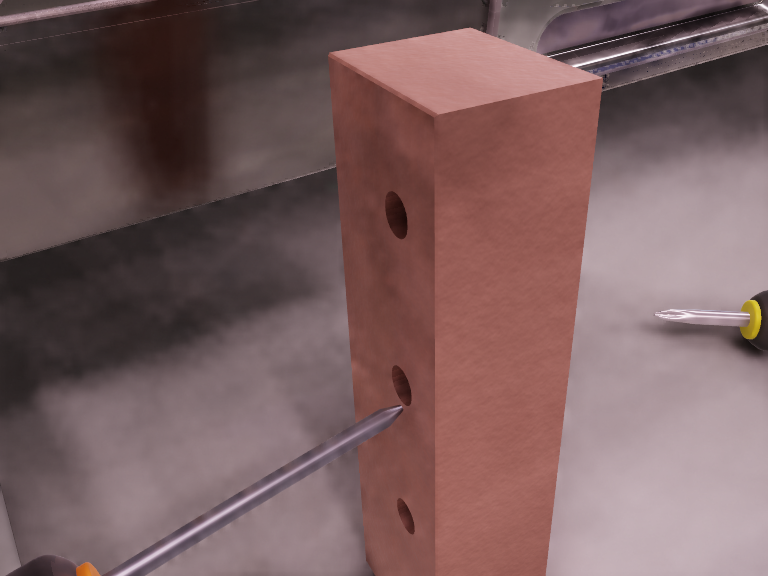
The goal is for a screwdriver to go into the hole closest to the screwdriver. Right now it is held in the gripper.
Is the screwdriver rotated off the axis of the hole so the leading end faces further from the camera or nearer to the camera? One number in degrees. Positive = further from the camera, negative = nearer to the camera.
-5

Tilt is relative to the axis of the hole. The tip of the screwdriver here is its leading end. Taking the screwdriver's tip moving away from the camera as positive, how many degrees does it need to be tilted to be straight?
5°

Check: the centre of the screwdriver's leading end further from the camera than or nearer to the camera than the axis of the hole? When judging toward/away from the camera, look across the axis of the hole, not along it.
Nearer

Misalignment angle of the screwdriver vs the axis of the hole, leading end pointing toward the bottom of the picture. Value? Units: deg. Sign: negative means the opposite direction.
-10

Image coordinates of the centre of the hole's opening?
(401, 385)

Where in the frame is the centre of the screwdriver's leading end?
(401, 407)

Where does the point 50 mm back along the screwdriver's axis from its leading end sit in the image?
(195, 533)

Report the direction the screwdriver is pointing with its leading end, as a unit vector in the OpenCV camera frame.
[0.83, -0.46, 0.31]

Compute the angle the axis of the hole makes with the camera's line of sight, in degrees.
69°

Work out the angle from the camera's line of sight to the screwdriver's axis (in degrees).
75°

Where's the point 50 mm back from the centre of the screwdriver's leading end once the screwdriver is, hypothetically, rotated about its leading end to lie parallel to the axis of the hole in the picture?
(177, 492)

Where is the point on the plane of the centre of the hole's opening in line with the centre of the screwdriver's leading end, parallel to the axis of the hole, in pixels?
(410, 404)
